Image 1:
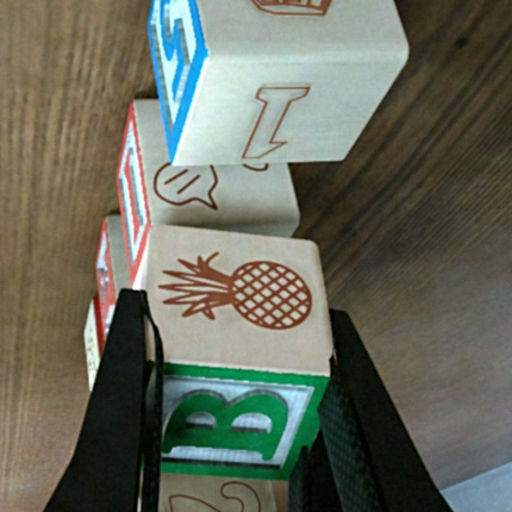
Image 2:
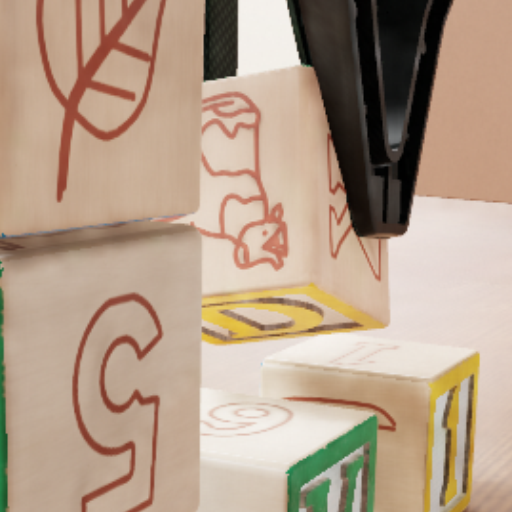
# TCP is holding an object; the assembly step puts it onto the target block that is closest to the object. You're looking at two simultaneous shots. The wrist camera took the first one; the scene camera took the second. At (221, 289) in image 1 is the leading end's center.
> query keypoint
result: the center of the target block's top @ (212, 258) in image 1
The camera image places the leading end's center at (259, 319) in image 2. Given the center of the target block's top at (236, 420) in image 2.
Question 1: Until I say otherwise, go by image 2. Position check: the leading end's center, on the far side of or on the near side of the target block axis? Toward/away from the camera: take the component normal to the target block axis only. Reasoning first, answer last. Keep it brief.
Image 2: leading end at (259, 319), target block at (236, 420)
Image 1: leading end at (221, 289), target block at (212, 258)
Let g be the gap along the axis, d the offset away from image 2's camera, and s the offset to the right in image 2
s ≈ 2.9 mm
In image 2 it looks 14.3 mm out along the axis: 0.96 g + 0.27 d = 14.3
In image 1 it looks 5.8 mm out along the axis: 0.92 g - 0.39 d - 0.07 s = 5.8
Solving: g = 11.6 mm, d = 11.9 mm
=> far side
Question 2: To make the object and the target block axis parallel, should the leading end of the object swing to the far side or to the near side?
far side
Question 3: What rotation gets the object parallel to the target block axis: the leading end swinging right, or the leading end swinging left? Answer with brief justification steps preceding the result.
Leading end at (259, 319)
20 mm back along its center line: (258, 183)
If it were straight, that would be at (263, 176)
The difference has a component of 4.5 px left
At about 7.17 px/mm, that's 4.5 / 7.17 = 0.6 mm
Its back end leans asin(0.6 / 20) = 2° that way, so its leading end points right
=> left
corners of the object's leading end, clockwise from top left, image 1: (149, 221), (320, 239), (283, 348), (132, 334)
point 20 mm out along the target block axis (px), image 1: (229, 352)
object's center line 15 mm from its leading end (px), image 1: (224, 353)
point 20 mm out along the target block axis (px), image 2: (239, 271)
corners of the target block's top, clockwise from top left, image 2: (73, 432), (194, 384), (381, 410), (290, 467)
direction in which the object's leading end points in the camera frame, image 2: [0.04, 0.98, -0.17]
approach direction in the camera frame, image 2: [-0.05, 0.97, 0.22]
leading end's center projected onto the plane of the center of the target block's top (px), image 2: (258, 399)
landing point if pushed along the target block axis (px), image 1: (211, 233)
